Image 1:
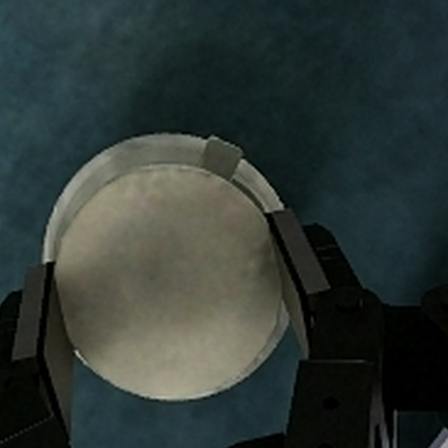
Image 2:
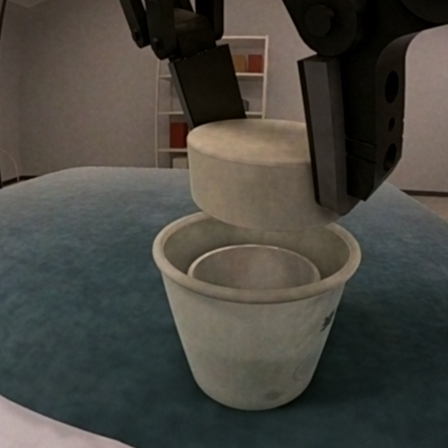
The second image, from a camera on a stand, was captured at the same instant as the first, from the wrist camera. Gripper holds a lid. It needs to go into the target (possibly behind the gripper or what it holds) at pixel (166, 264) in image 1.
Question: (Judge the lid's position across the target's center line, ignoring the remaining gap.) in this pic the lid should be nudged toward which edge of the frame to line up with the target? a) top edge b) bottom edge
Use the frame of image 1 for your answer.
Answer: b
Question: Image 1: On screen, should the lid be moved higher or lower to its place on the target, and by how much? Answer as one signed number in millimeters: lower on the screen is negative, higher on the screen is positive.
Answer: -3 mm
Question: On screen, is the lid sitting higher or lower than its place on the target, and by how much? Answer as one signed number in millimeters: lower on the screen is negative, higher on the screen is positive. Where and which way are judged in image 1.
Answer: +3 mm
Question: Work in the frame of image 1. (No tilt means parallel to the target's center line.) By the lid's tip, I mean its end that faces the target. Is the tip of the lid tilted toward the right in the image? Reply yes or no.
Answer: no
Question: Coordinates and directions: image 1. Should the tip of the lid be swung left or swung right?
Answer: It should be swung right.
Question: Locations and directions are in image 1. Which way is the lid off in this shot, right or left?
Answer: It's off to the right.
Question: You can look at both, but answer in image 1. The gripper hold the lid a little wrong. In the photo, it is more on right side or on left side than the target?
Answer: Right side
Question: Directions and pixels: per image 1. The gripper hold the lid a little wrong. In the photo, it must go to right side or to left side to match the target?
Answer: Left side
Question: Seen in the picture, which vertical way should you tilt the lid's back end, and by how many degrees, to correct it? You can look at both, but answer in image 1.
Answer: Up, 4°
